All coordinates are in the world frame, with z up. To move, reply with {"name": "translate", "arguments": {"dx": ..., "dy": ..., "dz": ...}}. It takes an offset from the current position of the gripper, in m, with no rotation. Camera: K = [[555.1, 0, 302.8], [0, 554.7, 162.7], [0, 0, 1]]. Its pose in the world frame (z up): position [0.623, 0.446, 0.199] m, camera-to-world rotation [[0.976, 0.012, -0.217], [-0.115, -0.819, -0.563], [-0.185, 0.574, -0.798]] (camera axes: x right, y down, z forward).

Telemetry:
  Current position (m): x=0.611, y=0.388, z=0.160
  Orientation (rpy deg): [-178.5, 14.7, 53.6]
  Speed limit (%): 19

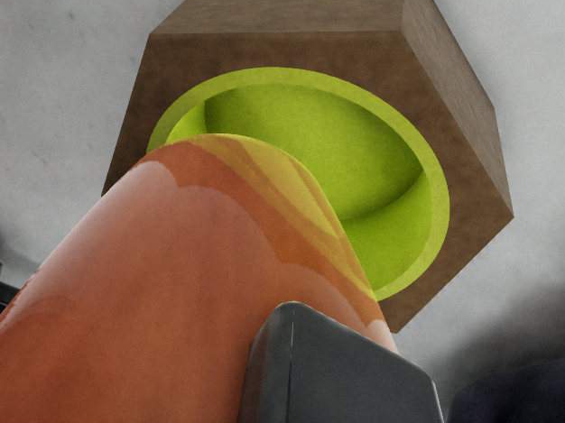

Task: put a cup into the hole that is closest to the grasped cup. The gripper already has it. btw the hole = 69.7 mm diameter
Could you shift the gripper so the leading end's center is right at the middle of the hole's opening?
{"name": "translate", "arguments": {"dx": 0.013, "dy": -0.005, "dz": -0.011}}
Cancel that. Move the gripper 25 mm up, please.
{"name": "translate", "arguments": {"dx": 0.000, "dy": 0.000, "dz": 0.025}}
